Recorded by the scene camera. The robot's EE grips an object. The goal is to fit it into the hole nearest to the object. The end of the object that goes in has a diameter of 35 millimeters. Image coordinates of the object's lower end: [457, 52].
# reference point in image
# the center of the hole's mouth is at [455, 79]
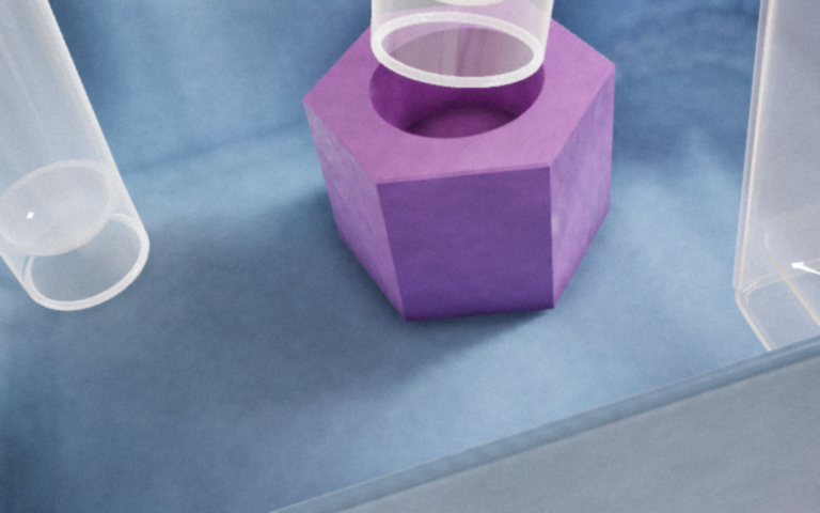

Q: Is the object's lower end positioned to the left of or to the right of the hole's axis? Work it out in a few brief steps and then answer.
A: Lower end at [457, 52], hole at [455, 79]
Gap along the axis ≈ 6.8 mm
Pushed straight in, it lands at [460, 80]
Its miss has a component of 4.1 px to the right
Scale that way ≈ 4.95 px/mm
Offset = 4.1 / 4.95 = 0.8 mm
So: right

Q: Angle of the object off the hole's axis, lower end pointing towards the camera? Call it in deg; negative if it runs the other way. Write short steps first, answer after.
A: If it were straight, the object would be seen about 54° from end-on
It's seen about 67° from end-on
Its top leans 67 - 54 = 13° further from the camera, so its lower end points nearer to the camera
So: 13

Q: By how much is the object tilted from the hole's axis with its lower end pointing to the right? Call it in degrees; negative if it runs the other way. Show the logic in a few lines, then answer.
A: Lower end at [457, 52]
10 mm back along its center line: [461, 3]
If it were straight, that would be at [452, 8]
The difference has a component of 10.0 px to the right
At about 5.28 px/mm, that's 10.0 / 5.28 = 1.9 mm
Its top leans asin(1.9 / 10) = 11° that way, so its lower end points to the left
So: -11
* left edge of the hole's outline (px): [369, 91]
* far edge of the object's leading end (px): [449, 19]
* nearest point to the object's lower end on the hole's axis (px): [452, 52]
